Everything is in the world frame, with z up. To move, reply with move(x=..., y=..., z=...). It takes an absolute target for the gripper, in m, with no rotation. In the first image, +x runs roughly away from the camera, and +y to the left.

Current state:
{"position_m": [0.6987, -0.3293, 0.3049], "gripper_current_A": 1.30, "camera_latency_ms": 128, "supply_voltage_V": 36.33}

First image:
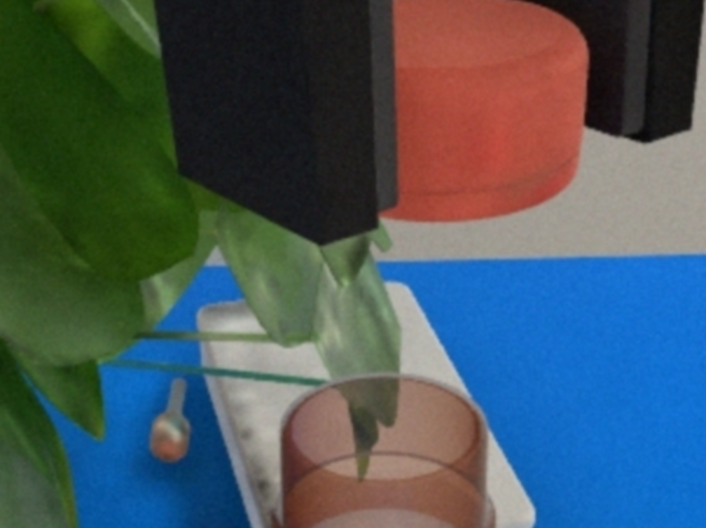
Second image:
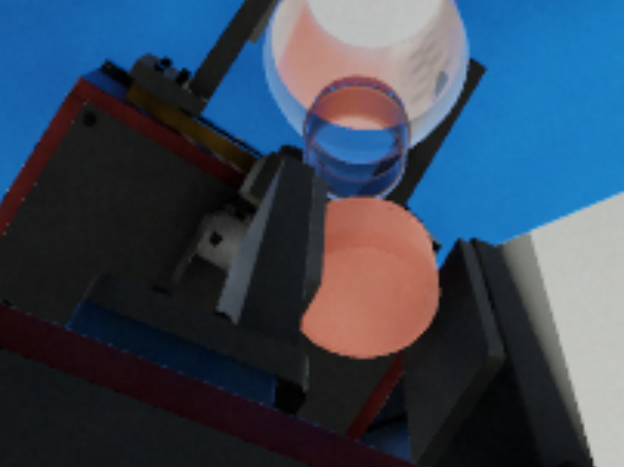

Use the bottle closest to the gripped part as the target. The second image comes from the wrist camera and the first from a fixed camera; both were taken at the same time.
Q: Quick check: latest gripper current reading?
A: 1.30 A
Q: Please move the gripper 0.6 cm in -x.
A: move(x=0.6927, y=-0.3293, z=0.3049)
